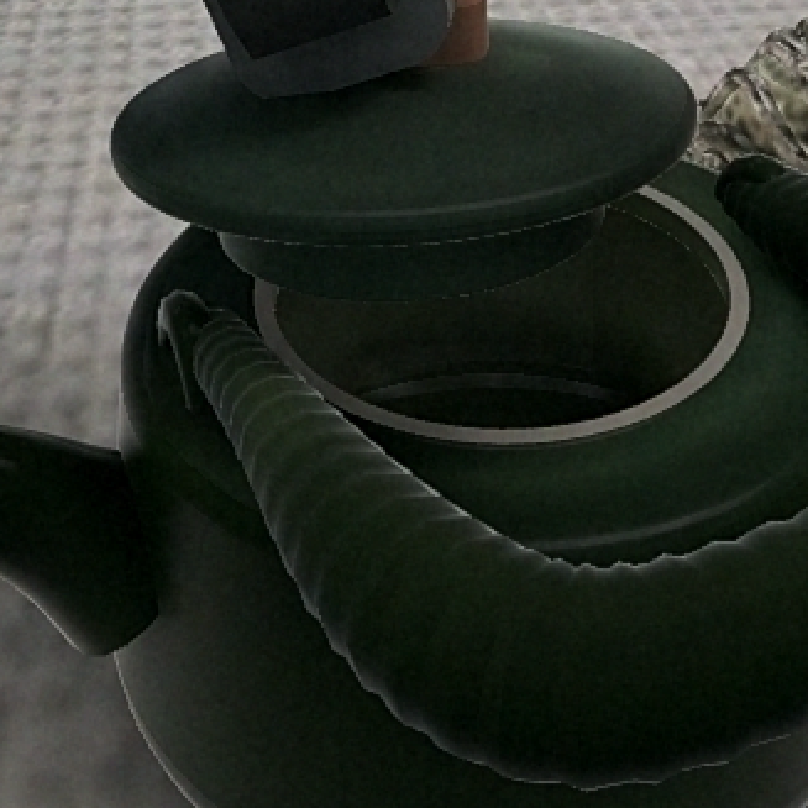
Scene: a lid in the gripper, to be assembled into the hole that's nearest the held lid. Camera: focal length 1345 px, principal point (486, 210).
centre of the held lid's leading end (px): (413, 213)
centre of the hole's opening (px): (501, 277)
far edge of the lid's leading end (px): (418, 143)
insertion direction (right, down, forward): [-0.01, 0.85, 0.53]
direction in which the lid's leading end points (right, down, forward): [0.04, 0.91, 0.41]
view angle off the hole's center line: 55 degrees
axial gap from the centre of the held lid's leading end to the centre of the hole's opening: 10.2 mm
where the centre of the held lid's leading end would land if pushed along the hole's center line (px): (415, 289)
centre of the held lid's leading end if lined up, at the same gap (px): (502, 201)

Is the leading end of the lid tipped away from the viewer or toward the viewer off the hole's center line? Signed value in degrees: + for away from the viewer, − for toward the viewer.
-8

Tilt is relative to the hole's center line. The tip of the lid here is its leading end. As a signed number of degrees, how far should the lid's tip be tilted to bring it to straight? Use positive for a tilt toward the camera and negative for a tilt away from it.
-8°

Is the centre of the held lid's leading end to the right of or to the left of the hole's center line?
left

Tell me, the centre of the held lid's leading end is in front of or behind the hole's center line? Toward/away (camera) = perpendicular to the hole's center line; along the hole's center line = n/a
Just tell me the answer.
in front
